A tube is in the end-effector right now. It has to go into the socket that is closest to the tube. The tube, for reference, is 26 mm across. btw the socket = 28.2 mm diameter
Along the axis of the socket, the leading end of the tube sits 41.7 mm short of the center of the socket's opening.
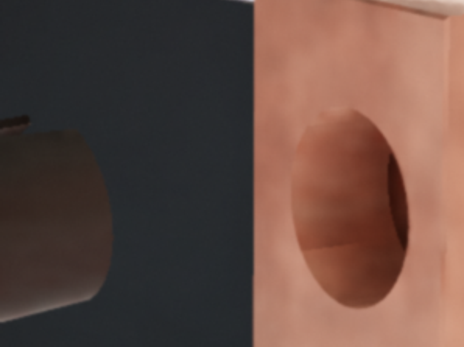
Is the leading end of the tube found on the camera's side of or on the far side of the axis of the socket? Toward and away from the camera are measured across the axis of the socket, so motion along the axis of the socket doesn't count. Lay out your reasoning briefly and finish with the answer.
Leading end at (58, 206), socket at (348, 208)
Gap along the axis ≈ 41.7 mm
Pushed straight in, it lands at (317, 172)
Its miss has a component of 25.5 px away from the camera
Scale that way ≈ 4.08 px/mm
Offset = 25.5 / 4.08 = 6.2 mm
=> far side
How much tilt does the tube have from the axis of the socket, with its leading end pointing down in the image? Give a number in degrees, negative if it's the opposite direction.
-5
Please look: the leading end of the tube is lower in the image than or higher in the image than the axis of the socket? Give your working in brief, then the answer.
Leading end at (58, 206), socket at (348, 208)
Gap along the axis ≈ 41.7 mm
Pushed straight in, it lands at (317, 172)
Its miss has a component of 39.0 px up in the image
Scale that way ≈ 7.2 px/mm
Offset = 39.0 / 7.2 = 5.4 mm
=> higher
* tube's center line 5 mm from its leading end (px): (26, 214)
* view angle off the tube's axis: 60°
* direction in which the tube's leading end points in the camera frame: [0.77, -0.20, 0.60]
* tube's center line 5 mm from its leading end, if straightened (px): (25, 211)
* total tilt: 5°
